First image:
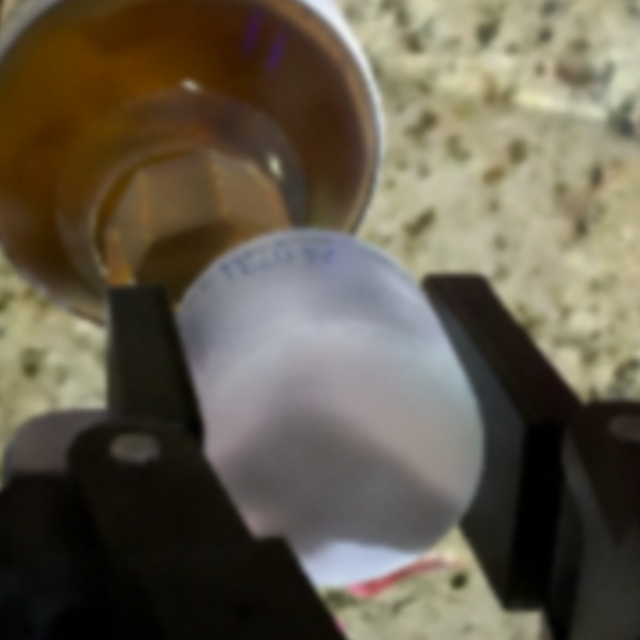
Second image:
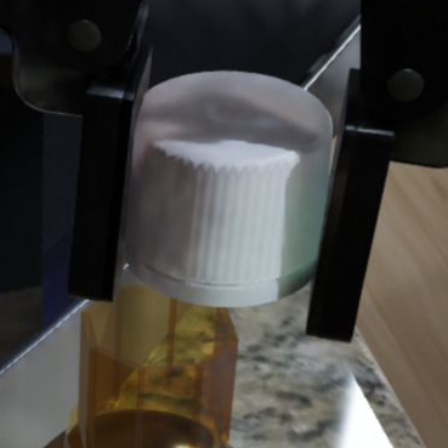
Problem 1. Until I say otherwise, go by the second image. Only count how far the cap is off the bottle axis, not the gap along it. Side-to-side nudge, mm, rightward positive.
-9 mm
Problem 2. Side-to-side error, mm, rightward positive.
9 mm
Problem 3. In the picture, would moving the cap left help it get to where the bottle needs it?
Yes
